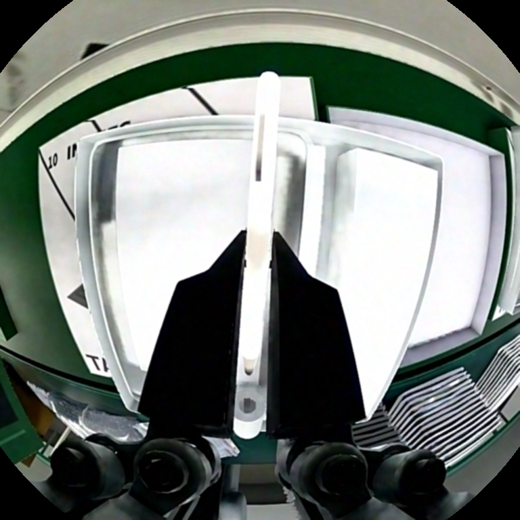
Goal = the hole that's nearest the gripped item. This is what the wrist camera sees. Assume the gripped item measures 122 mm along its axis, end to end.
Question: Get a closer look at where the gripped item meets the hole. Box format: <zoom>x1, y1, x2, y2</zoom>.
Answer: <zoom>190, 320, 290, 420</zoom>
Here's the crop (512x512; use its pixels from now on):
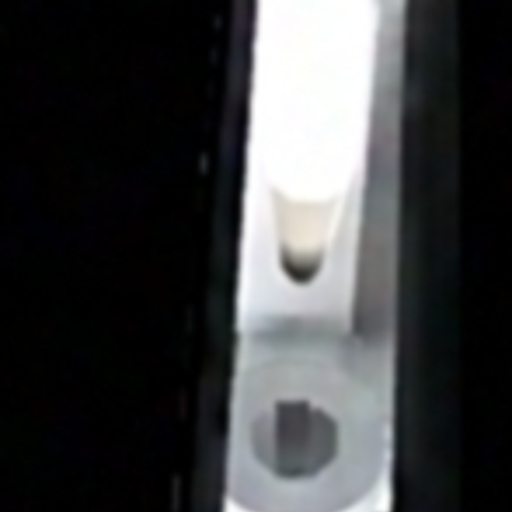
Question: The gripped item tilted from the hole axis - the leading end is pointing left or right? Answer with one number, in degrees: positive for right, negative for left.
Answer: -1
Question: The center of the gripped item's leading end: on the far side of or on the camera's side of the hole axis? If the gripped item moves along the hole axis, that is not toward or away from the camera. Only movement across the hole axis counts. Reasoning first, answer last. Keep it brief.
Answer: Leading end at (301, 273), hole at (294, 438)
Gap along the axis ≈ 22.2 mm
Pushed straight in, it lands at (298, 364)
Its miss has a component of 74.6 px away from the camera
Scale that way ≈ 8.34 px/mm
Offset = 74.6 / 8.34 = 8.9 mm
Answer: Far side
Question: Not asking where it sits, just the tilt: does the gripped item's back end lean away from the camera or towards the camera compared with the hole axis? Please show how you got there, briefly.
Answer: Leading end at (301, 273)
30 mm back along its center line: (318, 14)
If it were straight, that would be at (308, 84)
The difference has a component of 77.4 px away from the camera
At about 10.29 px/mm, that's 77.4 / 10.29 = 7.5 mm
Its back end leans asin(7.5 / 30) = 14° that way, so its leading end points towards the camera
Answer: Away
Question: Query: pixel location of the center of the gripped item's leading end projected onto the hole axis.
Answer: (296, 359)
